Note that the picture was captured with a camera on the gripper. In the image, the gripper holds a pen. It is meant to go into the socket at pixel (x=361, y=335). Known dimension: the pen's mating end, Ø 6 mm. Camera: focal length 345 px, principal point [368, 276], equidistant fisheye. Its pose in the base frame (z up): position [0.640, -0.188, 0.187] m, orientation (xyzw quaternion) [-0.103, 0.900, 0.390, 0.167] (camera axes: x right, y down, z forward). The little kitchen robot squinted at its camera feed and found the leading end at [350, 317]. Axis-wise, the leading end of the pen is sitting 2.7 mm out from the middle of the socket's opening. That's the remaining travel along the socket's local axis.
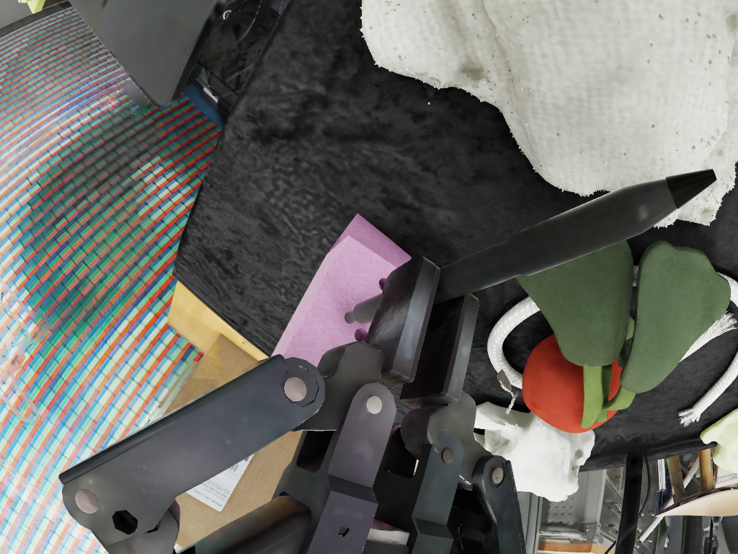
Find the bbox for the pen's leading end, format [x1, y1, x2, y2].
[344, 311, 356, 324]
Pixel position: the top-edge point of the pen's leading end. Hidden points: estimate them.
[348, 311]
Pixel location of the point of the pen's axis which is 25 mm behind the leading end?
[377, 308]
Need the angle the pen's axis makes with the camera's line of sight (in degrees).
28
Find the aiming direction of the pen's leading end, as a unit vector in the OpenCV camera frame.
[-0.48, 0.26, 0.84]
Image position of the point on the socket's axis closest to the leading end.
[363, 335]
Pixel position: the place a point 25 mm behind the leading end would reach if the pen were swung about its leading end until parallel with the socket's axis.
[374, 309]
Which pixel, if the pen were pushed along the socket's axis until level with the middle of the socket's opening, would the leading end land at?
[348, 318]
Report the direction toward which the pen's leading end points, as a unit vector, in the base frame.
[0.55, 0.81, -0.18]
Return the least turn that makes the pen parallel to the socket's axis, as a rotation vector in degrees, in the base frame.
[-3, 2, 2]
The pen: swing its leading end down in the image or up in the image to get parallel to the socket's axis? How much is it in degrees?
1° up
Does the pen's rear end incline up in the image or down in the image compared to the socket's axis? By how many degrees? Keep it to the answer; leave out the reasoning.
1° up
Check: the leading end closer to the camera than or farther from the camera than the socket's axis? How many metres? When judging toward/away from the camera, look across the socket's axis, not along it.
0.0043 m closer
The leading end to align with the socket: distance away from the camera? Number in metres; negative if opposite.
0.0043
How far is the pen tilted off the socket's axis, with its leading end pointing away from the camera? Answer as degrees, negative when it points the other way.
-4
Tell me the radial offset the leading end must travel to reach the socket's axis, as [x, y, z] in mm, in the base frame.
[-8.1, 5.8, 2.6]
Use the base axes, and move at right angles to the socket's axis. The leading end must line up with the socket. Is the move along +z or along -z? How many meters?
0.0026 m +z
